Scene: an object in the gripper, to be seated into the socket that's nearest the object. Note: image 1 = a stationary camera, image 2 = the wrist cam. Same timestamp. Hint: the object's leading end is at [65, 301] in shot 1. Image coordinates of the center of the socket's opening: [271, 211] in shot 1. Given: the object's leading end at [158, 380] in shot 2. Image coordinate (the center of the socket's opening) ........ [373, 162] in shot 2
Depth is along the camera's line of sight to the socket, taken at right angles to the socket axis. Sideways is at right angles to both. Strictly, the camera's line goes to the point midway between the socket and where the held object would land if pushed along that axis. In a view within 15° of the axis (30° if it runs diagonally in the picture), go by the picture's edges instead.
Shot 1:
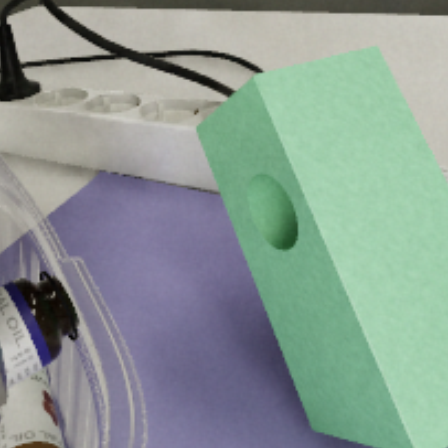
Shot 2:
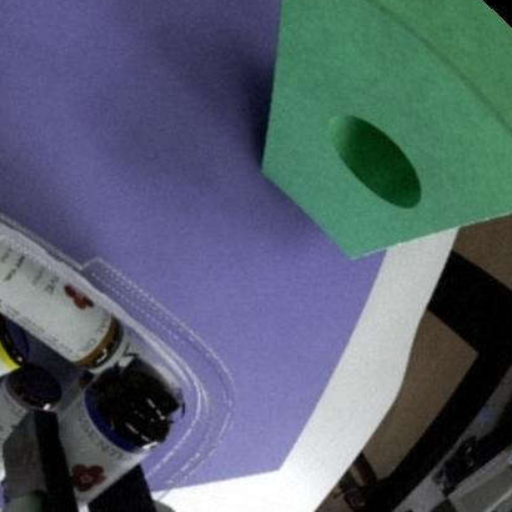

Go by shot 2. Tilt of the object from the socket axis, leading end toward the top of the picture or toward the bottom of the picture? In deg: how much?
0°

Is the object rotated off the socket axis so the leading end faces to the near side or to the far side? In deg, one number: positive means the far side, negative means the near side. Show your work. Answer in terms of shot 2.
If it were straight, the object would be seen about 107° from end-on
It's seen about 118° from end-on
Its rear end leans 118 - 107 = 11° to the far side, so its leading end points to the near side
Answer: -11

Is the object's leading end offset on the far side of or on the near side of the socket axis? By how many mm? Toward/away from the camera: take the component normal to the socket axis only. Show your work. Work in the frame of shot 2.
Shot 2: leading end at [158, 380], socket at [373, 162]
Shot 1: leading end at [65, 301], socket at [271, 211]
Let g be the gap along the axis, d the offset away from shot 2's camera, and s the offset downward in shot 2
s ≈ 0.4 mm
In shot 2 it looks 65.1 mm out along the axis: 0.87 g + 0.49 d = 65.1
In shot 1 it looks 5.8 mm across the axis (down is positive): 1.0 d - 0.04 s = 5.8
Solving: g = 71.6 mm, d = 5.8 mm
Answer: 5.8 mm to the far side
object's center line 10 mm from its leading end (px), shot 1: [34, 319]
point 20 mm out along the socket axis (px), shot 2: [318, 218]
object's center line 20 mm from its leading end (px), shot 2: [110, 427]
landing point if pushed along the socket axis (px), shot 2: [367, 171]
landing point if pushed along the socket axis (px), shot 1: [279, 229]

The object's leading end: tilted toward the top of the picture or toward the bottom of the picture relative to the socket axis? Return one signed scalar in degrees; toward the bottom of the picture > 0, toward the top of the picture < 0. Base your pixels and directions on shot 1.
-11

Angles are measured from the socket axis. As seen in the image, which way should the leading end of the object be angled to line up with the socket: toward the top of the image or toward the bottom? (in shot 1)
bottom
